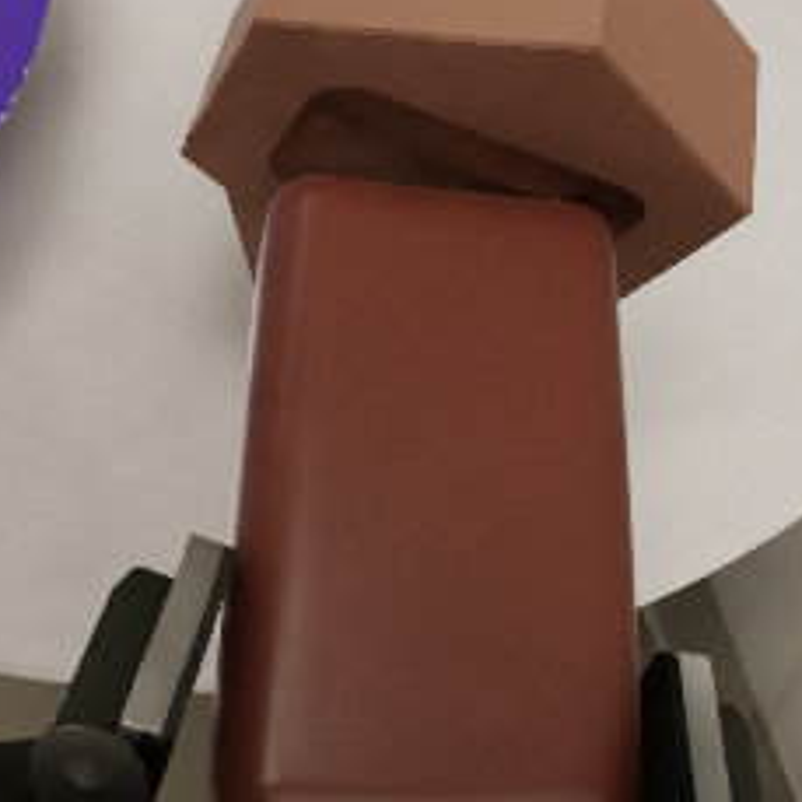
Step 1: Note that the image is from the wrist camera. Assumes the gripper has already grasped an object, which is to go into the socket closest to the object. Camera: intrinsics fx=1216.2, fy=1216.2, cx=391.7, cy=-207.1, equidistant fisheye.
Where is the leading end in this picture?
[431, 223]

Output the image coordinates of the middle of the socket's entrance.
[452, 192]

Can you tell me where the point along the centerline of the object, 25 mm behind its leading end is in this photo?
[428, 362]

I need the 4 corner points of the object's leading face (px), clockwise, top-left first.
[296, 163], [596, 196], [548, 272], [278, 244]

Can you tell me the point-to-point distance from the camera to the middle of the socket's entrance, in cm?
20.9 cm

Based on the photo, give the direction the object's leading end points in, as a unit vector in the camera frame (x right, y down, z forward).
[0.04, -0.66, 0.75]

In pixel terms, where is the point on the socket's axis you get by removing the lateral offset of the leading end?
[443, 230]

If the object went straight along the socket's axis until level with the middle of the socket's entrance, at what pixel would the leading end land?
[440, 185]

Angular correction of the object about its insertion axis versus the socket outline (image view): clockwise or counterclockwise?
clockwise

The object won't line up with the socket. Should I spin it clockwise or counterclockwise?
Spin it 12.0° clockwise.

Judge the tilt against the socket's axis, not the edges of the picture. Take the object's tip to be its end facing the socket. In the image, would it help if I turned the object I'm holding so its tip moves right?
Yes

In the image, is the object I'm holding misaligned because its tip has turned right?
No

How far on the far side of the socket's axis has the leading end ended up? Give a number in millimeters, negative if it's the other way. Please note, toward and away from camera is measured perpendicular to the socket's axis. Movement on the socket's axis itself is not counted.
-1.6

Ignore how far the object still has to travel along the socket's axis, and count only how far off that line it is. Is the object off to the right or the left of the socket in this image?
The left

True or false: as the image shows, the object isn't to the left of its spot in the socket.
False

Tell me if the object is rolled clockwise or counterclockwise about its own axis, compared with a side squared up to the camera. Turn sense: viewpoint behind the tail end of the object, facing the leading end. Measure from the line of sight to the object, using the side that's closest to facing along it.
Clockwise

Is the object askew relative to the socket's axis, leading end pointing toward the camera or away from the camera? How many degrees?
1.2° away
